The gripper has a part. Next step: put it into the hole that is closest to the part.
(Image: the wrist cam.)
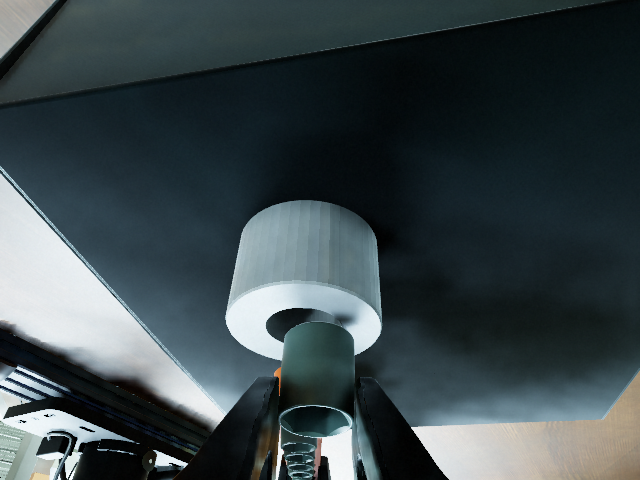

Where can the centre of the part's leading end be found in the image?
(319, 340)
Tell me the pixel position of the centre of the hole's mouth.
(303, 328)
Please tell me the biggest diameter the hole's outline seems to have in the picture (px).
76
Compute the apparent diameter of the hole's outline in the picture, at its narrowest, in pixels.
39
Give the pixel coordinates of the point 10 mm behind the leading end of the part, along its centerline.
(317, 380)
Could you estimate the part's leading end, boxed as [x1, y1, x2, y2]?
[284, 320, 354, 358]
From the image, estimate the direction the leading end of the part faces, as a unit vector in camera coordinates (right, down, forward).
[0.04, -0.71, 0.71]
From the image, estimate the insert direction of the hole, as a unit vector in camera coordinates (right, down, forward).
[0.03, -0.75, 0.66]
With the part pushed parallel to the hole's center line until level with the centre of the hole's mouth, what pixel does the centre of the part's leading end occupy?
(319, 324)
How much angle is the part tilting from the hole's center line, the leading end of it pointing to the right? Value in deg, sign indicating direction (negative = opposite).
0
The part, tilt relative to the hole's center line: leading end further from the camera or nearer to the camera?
further
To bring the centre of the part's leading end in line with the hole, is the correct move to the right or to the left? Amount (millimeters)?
3.8 mm left
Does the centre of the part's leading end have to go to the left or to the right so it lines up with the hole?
left
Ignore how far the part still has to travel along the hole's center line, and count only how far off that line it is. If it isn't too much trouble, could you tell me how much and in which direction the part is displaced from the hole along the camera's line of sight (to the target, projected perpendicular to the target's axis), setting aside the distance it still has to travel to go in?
2.4 mm toward the camera
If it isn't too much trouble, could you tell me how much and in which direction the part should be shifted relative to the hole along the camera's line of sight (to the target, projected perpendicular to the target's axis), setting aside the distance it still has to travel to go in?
2.4 mm away from the camera
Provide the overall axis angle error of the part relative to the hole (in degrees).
4
